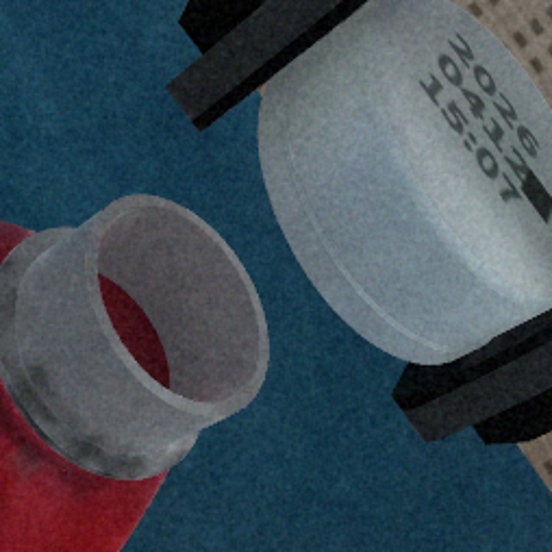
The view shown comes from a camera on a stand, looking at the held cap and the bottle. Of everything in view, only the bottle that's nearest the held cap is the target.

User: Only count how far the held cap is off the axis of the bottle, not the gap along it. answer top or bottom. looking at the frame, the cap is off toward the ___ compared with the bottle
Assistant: bottom
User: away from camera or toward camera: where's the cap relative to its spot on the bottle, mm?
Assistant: toward camera, 2.4 mm
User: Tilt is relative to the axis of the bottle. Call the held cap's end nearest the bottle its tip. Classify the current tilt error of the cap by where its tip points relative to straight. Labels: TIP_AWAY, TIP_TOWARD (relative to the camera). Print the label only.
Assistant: TIP_AWAY
